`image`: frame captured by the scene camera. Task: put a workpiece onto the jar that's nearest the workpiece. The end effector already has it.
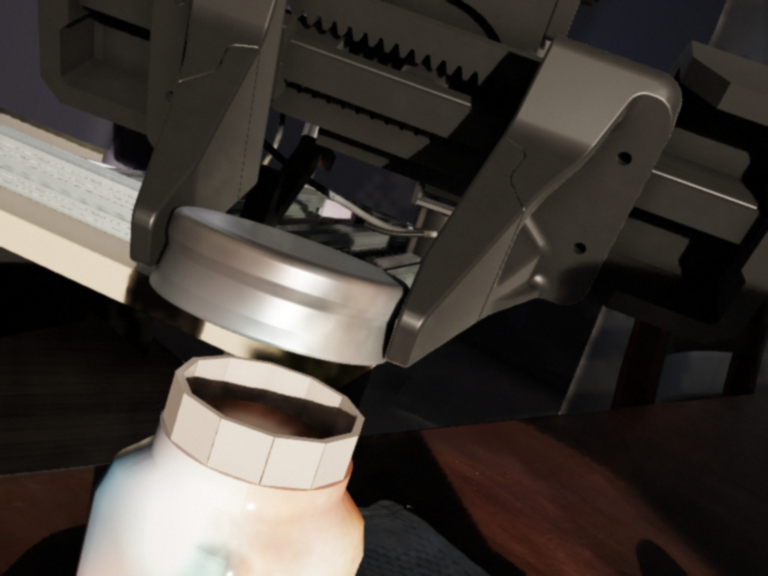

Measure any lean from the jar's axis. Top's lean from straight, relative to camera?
5° away from the camera.

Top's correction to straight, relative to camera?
5° toward the camera.

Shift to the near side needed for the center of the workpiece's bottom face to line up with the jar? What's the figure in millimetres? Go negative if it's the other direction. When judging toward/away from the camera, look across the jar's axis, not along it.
-8.7

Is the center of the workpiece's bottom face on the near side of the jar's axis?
yes

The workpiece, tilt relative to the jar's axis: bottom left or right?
left

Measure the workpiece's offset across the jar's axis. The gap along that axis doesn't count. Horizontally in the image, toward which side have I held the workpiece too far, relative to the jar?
The left.

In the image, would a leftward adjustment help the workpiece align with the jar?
No
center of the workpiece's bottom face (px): [271, 317]
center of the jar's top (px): [272, 395]
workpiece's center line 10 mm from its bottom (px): [290, 262]
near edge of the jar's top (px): [261, 433]
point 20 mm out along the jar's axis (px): [304, 295]
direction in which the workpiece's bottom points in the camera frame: [-0.34, 0.93, 0.11]

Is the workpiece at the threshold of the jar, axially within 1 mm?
no
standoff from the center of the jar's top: 16.7 mm
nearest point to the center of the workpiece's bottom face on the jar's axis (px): [299, 312]
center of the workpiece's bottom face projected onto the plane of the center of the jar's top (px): [244, 405]
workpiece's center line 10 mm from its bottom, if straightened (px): [289, 262]
